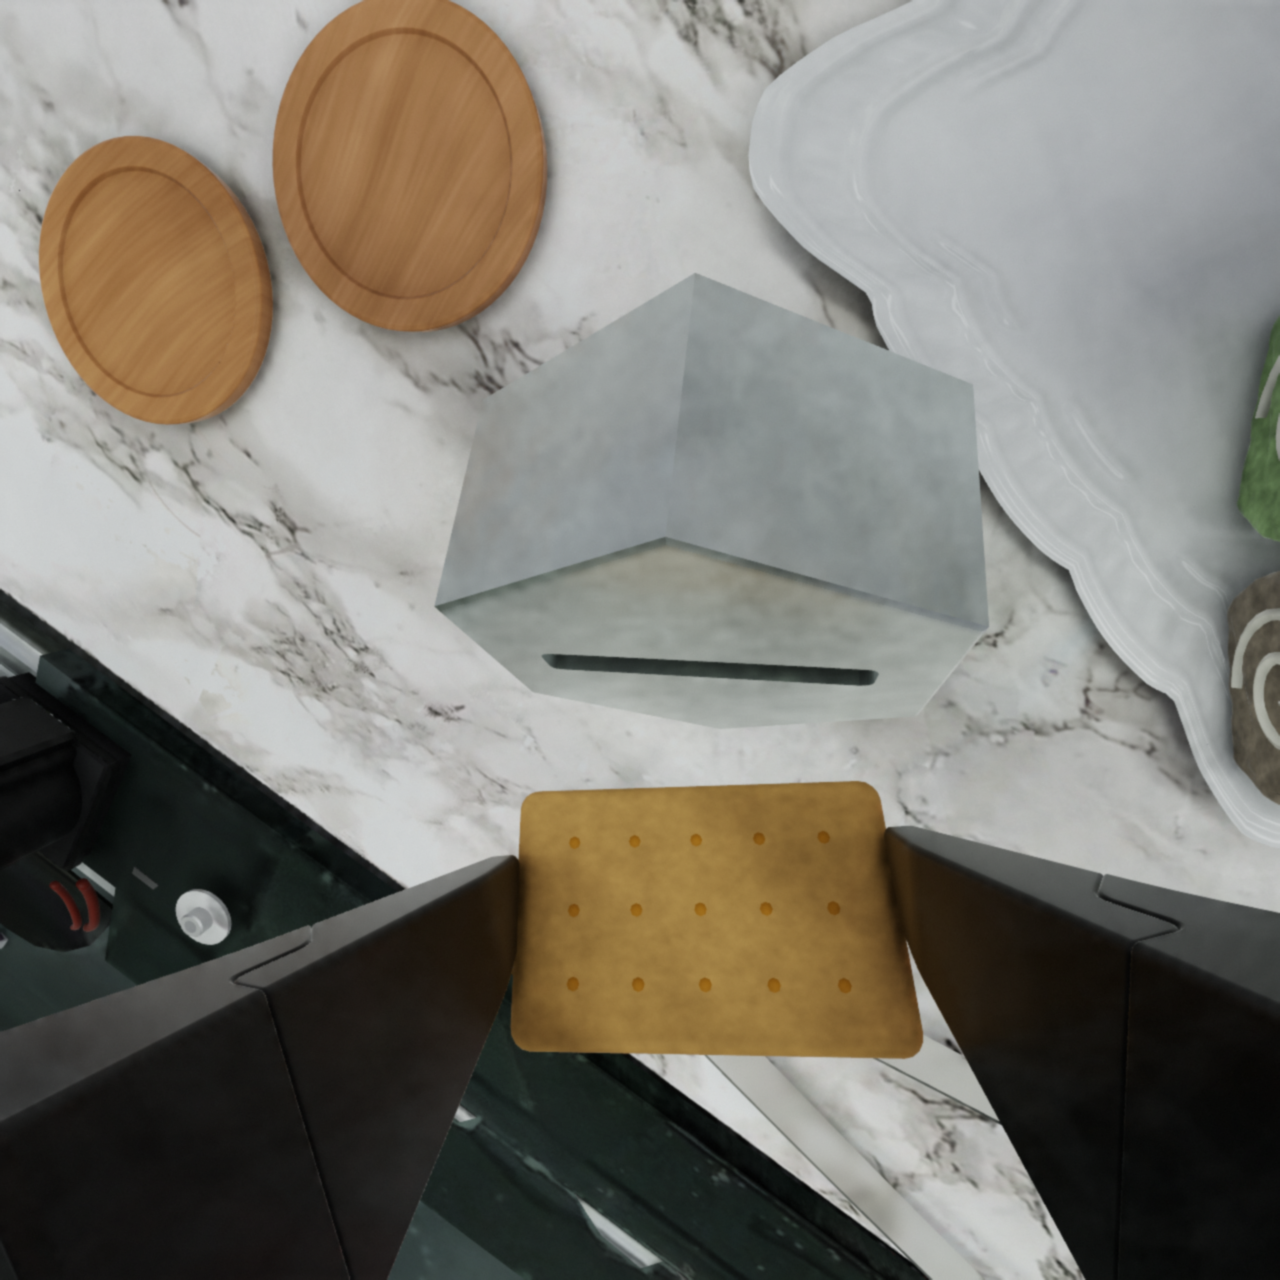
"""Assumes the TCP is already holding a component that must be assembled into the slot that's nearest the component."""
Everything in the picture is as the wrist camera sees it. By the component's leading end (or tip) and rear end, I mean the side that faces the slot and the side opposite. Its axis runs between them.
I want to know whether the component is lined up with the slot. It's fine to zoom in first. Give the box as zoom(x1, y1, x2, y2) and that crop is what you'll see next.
zoom(380, 450, 1050, 1120)
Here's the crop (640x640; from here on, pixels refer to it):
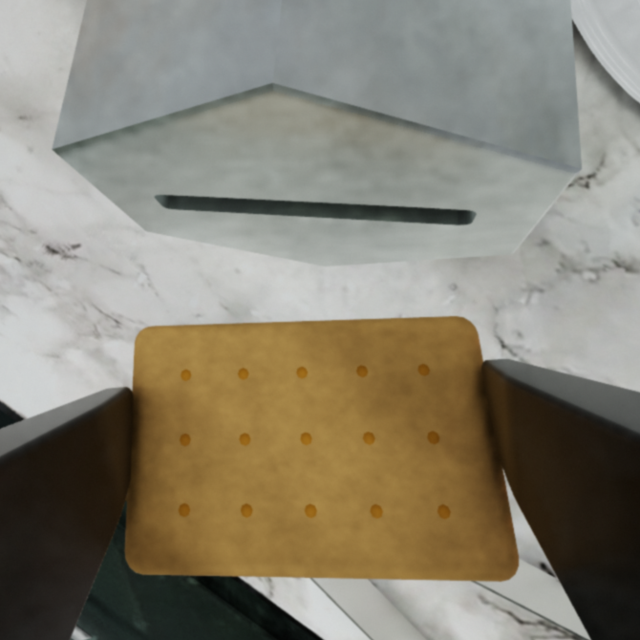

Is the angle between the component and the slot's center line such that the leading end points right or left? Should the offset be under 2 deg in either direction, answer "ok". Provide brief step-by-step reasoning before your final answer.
Leading end at (300, 323)
30 mm back along its center line: (307, 519)
If it were straight, that would be at (284, 516)
The difference has a component of 22.9 px right
At about 6.49 px/mm, that's 22.9 / 6.49 = 3.5 mm
Its rear end leans asin(3.5 / 30) = 7° that way, so its leading end points left
Answer: left

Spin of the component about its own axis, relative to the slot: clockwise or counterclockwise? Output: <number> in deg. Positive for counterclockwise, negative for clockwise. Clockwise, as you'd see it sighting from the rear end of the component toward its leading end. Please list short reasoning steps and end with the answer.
Across its leading end, its midline runs from (141, 328) to (469, 318)
Matched to the slot, that would run from (143, 329) to (470, 317)
So it's rolled about 2° clockwise
Answer: -2

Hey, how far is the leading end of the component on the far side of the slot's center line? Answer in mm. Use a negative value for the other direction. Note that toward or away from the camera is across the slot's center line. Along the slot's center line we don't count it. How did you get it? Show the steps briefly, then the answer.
Leading end at (300, 323), slot at (308, 209)
Gap along the axis ≈ 21.5 mm
Pushed straight in, it lands at (310, 205)
Its miss has a component of 4.1 px towards the camera
Scale that way ≈ 1.65 px/mm
Offset = 4.1 / 1.65 = 2.5 mm
Answer: -2.5

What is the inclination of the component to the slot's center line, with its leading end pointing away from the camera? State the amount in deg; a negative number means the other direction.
5

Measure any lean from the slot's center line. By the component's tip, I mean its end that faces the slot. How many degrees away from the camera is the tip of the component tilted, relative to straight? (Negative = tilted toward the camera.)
5°
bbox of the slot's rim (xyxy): [150, 193, 478, 225]
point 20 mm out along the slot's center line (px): (299, 316)
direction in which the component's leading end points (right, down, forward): [0.00, -0.91, 0.42]
